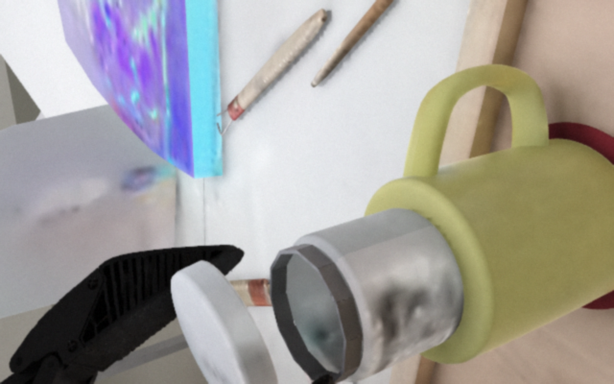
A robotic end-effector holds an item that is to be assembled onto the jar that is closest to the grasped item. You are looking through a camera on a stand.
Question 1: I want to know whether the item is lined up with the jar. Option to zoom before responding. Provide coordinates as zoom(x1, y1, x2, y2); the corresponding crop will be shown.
zoom(150, 154, 380, 384)
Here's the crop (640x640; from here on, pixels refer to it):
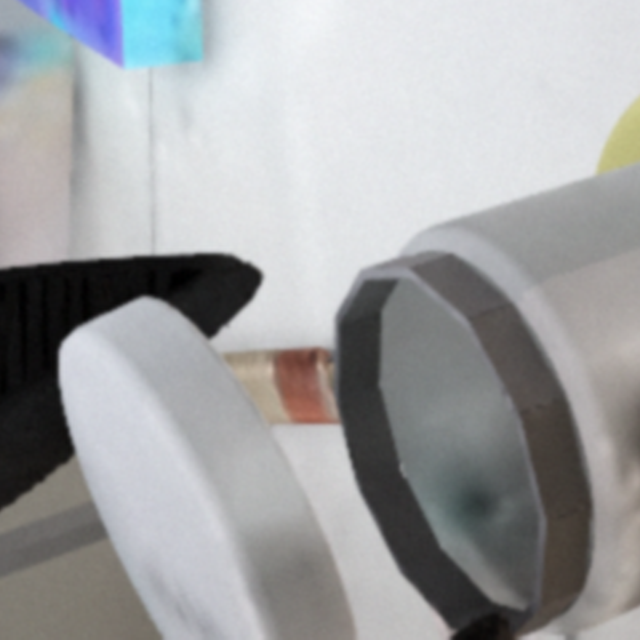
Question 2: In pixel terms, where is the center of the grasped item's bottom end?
(236, 505)
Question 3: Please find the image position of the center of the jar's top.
(430, 453)
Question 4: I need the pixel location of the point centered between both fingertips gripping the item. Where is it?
(397, 413)
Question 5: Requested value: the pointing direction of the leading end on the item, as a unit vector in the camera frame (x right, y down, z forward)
[0.82, -0.38, 0.44]
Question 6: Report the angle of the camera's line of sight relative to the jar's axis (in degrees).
64°
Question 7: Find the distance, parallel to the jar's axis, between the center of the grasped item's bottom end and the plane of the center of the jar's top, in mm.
26.6 mm
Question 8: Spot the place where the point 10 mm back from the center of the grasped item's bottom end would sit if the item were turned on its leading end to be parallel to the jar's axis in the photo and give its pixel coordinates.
(166, 531)
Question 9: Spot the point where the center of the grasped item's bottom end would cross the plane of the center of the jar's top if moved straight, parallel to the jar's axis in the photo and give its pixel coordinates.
(409, 440)
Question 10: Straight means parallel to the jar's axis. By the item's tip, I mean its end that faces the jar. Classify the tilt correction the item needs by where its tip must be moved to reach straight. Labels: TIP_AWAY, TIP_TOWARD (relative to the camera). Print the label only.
TIP_AWAY
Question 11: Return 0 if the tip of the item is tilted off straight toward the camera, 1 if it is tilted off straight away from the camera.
0
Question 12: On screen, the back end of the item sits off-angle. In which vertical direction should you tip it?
Up
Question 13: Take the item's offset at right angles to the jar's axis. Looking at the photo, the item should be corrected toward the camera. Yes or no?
Yes
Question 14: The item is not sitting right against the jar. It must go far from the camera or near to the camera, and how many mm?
Near to the camera, by 4.6 mm.
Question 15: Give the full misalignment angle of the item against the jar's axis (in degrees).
9°
